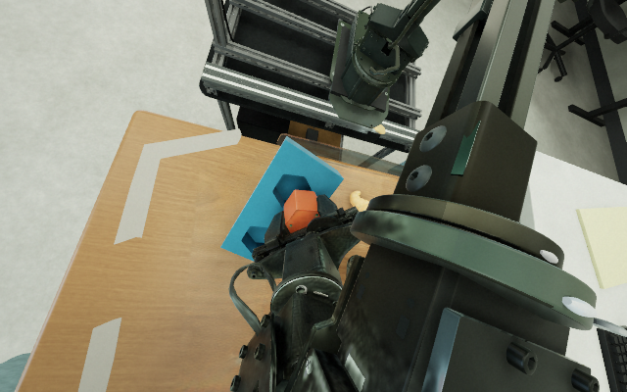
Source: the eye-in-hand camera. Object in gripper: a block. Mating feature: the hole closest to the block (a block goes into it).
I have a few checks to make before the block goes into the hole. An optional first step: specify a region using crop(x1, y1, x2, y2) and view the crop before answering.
crop(240, 130, 360, 250)
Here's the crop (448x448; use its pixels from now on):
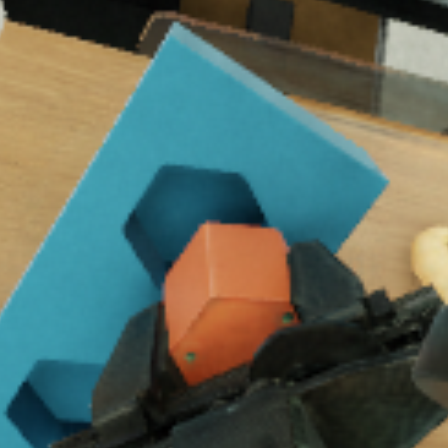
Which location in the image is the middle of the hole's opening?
(200, 232)
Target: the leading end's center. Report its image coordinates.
(237, 280)
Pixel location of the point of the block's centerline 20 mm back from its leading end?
(243, 317)
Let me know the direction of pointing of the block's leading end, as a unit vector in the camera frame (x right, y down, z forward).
[-0.13, -0.49, 0.86]
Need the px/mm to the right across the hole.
3.3
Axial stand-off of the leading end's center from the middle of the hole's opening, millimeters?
Hard to tell from this far: roughly 1 to 23 mm. A closer look would help.
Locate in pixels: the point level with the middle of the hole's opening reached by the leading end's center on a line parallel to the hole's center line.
(236, 273)
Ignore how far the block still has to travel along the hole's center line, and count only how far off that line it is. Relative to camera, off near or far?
Far
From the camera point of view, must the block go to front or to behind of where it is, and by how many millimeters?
To front, 14 mm
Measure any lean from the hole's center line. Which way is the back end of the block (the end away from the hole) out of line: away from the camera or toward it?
Away from the camera
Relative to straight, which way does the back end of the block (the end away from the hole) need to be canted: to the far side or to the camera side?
Camera side
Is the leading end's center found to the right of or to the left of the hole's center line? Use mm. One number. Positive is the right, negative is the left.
11
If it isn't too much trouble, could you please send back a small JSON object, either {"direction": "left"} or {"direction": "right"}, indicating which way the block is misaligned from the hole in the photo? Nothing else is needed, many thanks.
{"direction": "right"}
